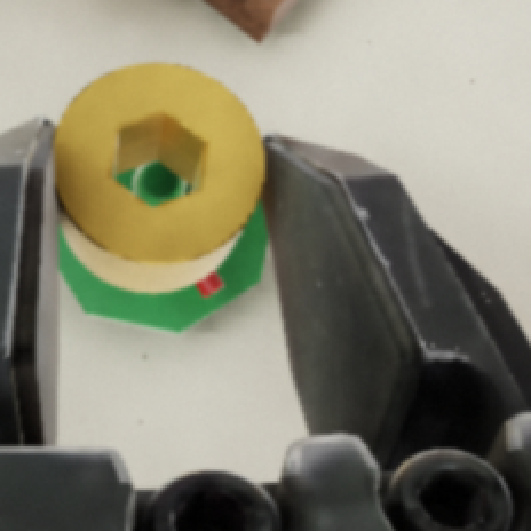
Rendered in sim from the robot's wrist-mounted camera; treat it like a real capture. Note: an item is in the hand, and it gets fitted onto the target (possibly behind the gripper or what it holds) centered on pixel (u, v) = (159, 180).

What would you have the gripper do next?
Swing the item's top 3 degrees to the left and 7 degrees toward the bottom of the picture, pivoting on its bottom. Move the item 1.6 mm to the right and 7.1 mm toward the top of the picture. Then guide it straight on.
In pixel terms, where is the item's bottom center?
[151, 201]
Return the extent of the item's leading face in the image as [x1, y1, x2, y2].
[57, 116, 243, 293]
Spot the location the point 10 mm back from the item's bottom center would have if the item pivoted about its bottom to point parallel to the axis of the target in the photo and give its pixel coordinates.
[151, 186]
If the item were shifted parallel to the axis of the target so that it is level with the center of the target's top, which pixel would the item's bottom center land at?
[150, 223]
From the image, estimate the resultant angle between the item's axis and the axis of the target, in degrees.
8
